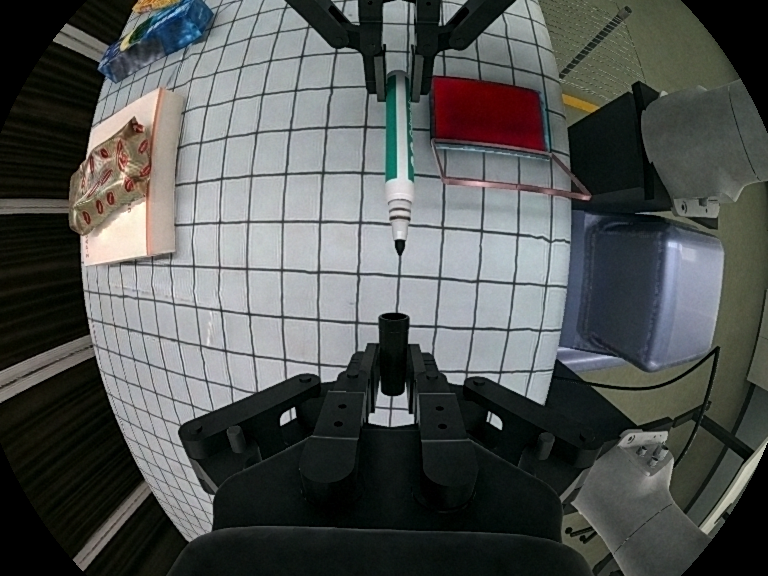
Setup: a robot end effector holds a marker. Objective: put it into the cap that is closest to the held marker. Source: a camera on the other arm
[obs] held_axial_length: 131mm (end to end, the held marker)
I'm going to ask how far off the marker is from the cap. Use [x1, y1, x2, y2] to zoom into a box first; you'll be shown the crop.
[330, 210, 480, 360]
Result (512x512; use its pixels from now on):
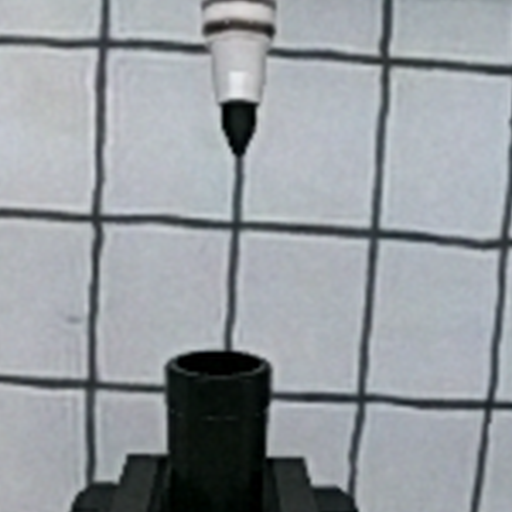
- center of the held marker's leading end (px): [238, 155]
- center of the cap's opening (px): [218, 362]
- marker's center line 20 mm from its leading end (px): [238, 32]
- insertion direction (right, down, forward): [0.00, 0.98, 0.18]
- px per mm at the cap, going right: 6.7
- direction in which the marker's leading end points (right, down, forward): [-0.01, 0.99, -0.11]
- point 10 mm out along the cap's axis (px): [219, 297]
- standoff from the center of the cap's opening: 0.0303 m
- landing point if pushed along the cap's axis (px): [236, 349]
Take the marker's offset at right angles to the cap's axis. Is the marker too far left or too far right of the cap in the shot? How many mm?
Right, 2.7 mm
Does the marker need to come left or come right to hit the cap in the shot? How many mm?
Left, 2.7 mm
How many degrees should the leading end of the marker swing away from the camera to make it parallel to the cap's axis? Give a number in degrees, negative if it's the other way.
16
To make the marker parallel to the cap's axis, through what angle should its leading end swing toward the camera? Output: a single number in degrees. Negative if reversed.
-16
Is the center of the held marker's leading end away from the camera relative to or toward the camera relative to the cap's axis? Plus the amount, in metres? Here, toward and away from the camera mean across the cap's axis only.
away, 0.0079 m
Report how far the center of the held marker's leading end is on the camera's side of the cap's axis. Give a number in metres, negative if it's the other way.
-0.0079
